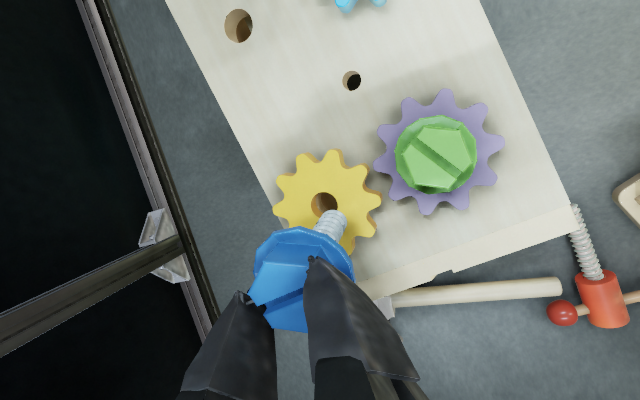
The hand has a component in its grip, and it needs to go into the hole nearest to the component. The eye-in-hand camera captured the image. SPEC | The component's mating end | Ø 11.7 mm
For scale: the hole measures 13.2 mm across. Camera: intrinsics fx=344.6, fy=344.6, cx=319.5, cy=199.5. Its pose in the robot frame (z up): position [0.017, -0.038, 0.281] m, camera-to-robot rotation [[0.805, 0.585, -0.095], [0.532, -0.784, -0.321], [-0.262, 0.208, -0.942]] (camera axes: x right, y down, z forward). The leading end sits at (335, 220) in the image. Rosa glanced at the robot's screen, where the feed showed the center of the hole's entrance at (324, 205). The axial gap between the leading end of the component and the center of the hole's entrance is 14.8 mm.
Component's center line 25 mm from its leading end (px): (320, 247)
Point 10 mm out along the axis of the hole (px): (318, 210)
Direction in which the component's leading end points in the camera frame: [0.26, -0.34, 0.90]
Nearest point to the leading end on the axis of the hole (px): (315, 213)
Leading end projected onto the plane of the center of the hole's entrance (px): (342, 212)
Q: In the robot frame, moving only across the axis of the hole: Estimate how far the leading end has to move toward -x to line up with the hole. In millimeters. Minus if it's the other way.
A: 9.2
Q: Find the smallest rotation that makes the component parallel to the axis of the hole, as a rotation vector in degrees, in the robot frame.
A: [-7, -4, 0]
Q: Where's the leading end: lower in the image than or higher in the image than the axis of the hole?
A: Lower
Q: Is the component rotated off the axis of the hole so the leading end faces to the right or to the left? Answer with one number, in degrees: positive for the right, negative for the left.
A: 0.3
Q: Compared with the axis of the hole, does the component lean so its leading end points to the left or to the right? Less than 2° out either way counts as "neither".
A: neither
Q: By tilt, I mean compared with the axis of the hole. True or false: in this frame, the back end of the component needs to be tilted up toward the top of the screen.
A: True
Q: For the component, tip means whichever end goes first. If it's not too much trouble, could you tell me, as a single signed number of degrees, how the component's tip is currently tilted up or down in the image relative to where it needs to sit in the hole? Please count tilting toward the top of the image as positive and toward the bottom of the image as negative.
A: +8.0°
